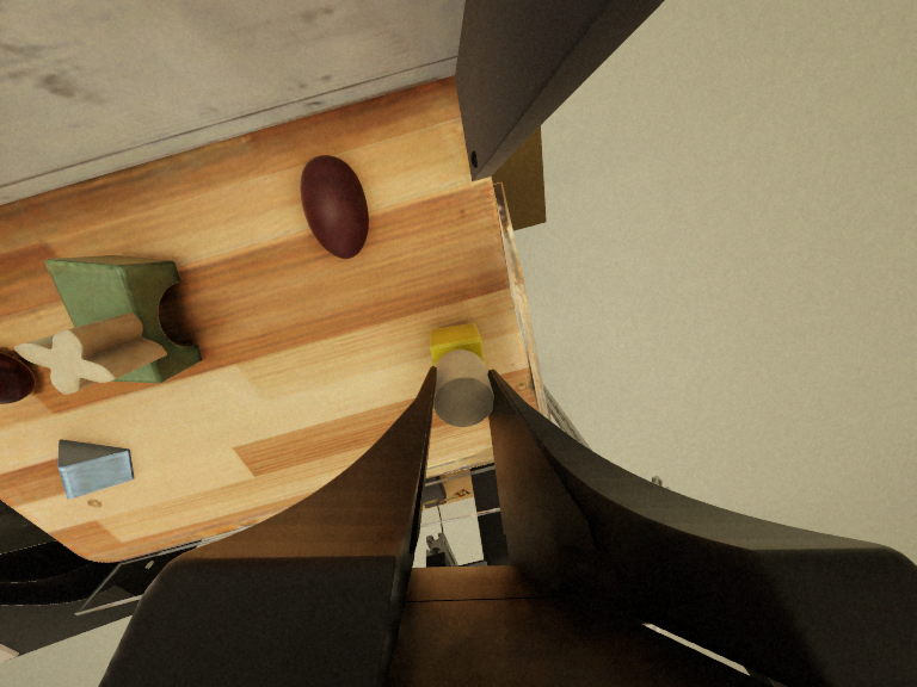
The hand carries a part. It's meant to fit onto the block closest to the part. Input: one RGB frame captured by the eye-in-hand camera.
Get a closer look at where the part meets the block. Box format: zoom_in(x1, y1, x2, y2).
zoom_in(390, 300, 510, 420)
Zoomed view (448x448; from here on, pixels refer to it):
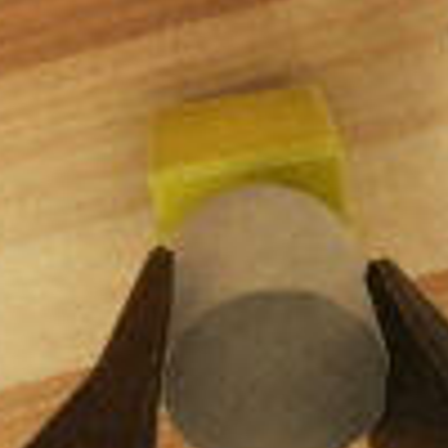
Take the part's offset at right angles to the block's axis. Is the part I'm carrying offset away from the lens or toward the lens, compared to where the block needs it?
It's offset away from the lens.
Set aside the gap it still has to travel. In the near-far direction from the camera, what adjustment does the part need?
Move it nearer the camera.
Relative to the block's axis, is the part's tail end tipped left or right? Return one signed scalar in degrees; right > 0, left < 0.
-1
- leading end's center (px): (260, 269)
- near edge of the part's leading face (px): (243, 183)
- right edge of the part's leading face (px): (354, 251)
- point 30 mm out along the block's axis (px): (279, 352)
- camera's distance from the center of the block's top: 15.3 cm
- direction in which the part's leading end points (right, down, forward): [-0.06, -0.39, 0.92]
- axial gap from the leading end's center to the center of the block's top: 2.4 mm
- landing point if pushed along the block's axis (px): (258, 261)
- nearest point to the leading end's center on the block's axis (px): (259, 250)
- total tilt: 2°
